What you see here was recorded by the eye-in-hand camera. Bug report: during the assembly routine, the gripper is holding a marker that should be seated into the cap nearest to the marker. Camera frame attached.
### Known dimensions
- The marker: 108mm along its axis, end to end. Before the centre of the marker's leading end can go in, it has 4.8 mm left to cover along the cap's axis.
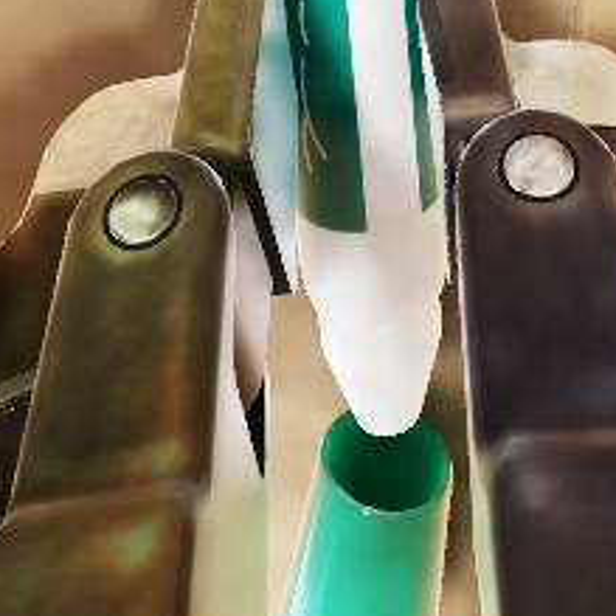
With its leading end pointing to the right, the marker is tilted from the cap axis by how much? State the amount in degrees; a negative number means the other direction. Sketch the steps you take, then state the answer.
Leading end at (388, 408)
30 mm back along its center line: (367, 174)
If it were straight, that would be at (428, 175)
The difference has a component of 59.5 px to the left
At about 8.46 px/mm, that's 59.5 / 8.46 = 7.0 mm
Its rear end leans asin(7.0 / 30) = 13° that way, so its leading end points to the right
So: 13
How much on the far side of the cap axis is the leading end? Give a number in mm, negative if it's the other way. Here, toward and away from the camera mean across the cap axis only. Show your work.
Leading end at (388, 408), cap at (386, 456)
Gap along the axis ≈ 4.8 mm
Pushed straight in, it lands at (382, 444)
Its miss has a component of 10.5 px further from the camera
Scale that way ≈ 6.88 px/mm
Offset = 10.5 / 6.88 = 1.5 mm
So: 1.5
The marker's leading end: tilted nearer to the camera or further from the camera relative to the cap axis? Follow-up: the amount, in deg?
2° further
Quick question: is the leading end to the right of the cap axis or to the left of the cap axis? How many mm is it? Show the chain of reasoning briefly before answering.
Leading end at (388, 408), cap at (386, 456)
Gap along the axis ≈ 4.8 mm
Pushed straight in, it lands at (382, 444)
Its miss has a component of 6.0 px to the left
Scale that way ≈ 8.32 px/mm
Offset = 6.0 / 8.32 = 0.7 mm
So: 0.7 mm left
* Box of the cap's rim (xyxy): [325, 407, 446, 511]
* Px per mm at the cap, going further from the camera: 7.0
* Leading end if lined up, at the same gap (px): (392, 419)
